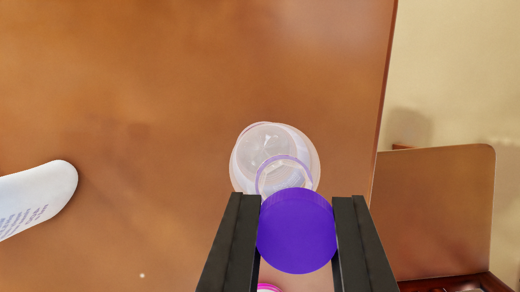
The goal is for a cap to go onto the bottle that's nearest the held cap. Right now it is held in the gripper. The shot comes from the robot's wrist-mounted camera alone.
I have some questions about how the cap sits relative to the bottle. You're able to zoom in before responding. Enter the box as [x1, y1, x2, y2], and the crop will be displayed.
[210, 102, 400, 292]
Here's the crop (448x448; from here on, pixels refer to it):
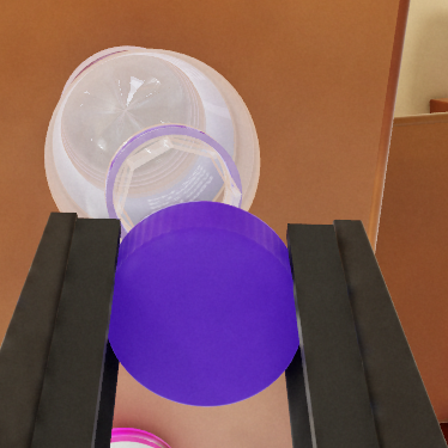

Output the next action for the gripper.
Swing the cap's back end 8° right and 9° up in the image, pivoting on its leading end. Shift the cap 7.8 mm up in the image. Then guide it straight on.

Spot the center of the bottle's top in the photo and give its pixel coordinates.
[178, 203]

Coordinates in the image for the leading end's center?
[202, 288]

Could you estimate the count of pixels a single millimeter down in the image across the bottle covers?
4.5

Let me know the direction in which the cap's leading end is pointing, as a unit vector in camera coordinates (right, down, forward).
[0.10, -0.24, 0.96]

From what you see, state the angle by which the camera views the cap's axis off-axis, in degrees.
27°

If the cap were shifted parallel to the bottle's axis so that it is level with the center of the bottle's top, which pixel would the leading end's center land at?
[178, 238]

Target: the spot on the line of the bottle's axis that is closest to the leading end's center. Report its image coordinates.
[202, 244]

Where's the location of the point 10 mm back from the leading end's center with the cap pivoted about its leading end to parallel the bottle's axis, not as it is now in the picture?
[211, 308]
